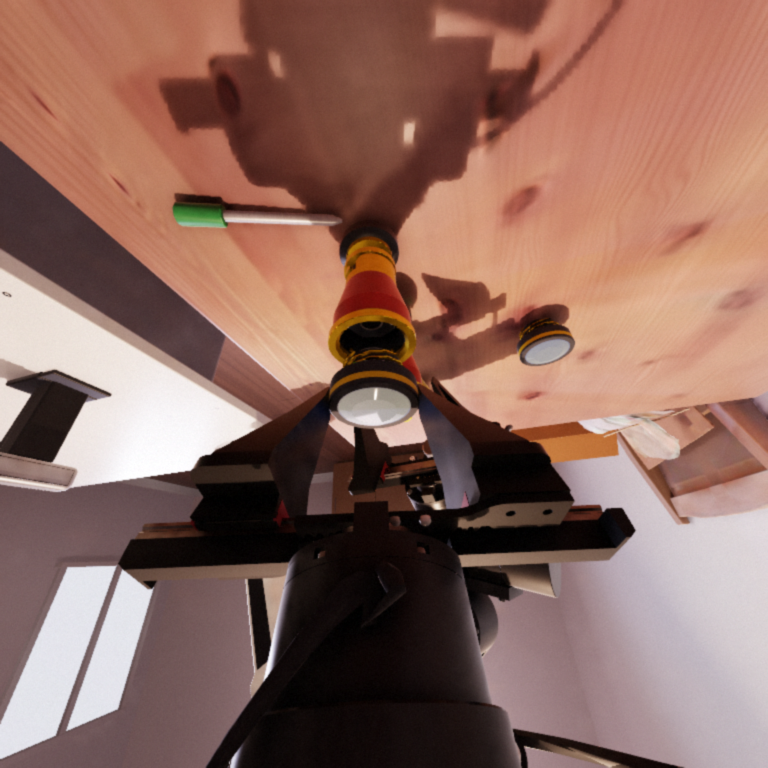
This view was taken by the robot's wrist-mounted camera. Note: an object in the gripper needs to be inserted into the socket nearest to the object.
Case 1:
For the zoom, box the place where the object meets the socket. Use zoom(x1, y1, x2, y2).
zoom(330, 290, 470, 430)
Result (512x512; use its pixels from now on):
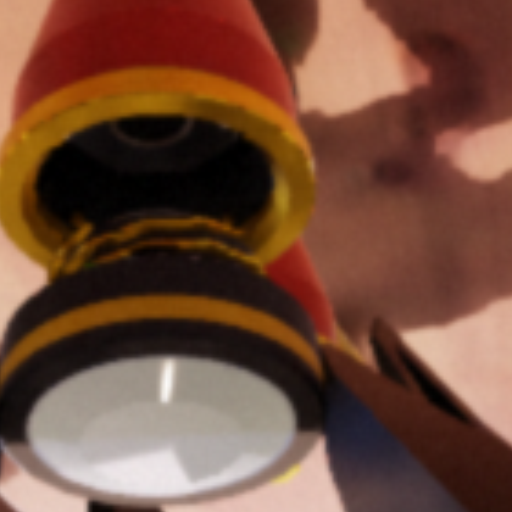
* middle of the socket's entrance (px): (155, 207)
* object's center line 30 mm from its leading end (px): (161, 406)
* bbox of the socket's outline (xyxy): [24, 116, 284, 280]
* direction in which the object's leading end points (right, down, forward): [-0.04, -0.81, 0.58]
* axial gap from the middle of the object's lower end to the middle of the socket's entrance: 3 mm
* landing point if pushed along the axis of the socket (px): (157, 247)
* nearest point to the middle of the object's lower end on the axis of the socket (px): (156, 222)
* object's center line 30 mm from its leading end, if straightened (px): (162, 413)
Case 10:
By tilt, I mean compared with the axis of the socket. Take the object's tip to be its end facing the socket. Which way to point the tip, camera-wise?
Toward the camera.
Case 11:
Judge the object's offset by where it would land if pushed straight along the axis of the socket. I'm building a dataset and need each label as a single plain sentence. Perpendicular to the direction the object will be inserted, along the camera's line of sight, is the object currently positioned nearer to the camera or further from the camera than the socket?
It is positioned further from the camera.
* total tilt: 5°
